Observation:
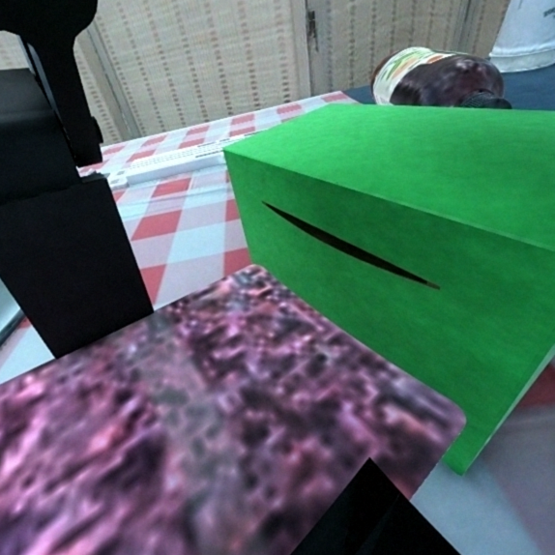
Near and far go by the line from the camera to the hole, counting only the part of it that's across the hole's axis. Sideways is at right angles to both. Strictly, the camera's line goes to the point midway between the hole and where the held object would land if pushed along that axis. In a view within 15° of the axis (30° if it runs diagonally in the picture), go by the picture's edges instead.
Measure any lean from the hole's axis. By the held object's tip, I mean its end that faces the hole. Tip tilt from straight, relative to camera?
8° away from the camera.

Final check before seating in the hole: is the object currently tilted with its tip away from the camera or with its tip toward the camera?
It is tilted with its tip 8° away from the camera.

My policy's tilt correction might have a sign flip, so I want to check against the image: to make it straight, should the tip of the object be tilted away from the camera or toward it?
The tip should be tilted toward the camera.

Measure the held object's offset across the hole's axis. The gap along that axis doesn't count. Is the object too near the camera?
Yes

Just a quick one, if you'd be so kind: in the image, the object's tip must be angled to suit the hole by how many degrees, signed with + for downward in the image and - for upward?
-3°

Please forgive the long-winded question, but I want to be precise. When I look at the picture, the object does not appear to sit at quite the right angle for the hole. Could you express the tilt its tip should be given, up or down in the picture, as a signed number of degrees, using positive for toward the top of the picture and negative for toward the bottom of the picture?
+3°

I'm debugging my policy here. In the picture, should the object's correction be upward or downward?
Upward
